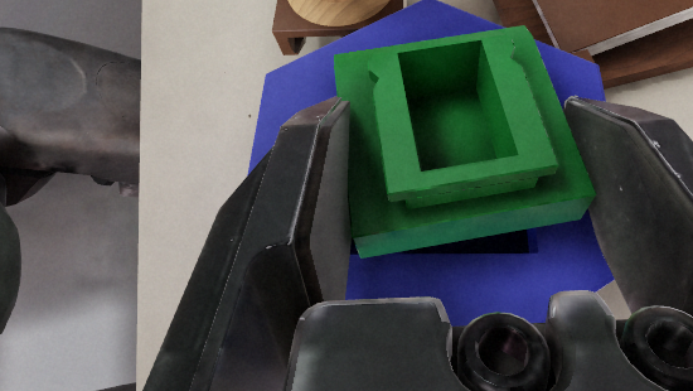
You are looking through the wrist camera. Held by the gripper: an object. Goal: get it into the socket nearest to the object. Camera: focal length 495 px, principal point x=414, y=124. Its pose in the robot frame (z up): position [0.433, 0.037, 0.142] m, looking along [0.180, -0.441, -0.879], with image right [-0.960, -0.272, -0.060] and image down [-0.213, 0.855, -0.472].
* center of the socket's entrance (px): x=429, y=156
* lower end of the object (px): x=449, y=143
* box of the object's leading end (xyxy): [340, 52, 581, 259]
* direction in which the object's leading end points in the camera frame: [0.04, 0.54, 0.84]
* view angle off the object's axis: 31 degrees
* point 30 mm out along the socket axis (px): x=424, y=87
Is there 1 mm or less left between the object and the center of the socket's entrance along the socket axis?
no
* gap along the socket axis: 7 mm
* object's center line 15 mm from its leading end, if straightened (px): x=449, y=110
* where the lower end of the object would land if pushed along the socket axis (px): x=449, y=155
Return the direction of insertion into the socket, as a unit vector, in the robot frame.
[0.00, 0.00, -1.00]
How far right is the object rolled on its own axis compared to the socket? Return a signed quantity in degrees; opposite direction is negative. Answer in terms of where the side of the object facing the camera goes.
+10
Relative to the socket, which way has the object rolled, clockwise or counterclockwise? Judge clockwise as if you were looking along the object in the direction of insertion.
counterclockwise
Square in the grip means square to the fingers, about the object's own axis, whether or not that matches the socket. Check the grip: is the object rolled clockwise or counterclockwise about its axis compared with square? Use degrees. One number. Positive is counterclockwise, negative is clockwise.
+8
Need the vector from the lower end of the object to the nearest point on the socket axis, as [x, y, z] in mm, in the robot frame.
[4.5, 1.3, 0.0]
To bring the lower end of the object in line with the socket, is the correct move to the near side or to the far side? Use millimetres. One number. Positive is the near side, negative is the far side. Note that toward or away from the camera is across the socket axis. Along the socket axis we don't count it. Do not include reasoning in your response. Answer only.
0
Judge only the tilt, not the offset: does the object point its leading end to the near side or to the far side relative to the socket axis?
near side
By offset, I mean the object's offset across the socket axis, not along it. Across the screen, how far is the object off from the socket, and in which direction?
5 mm to the right
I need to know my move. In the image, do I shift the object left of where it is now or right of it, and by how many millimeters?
Left of it, 5 mm
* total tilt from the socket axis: 5 degrees
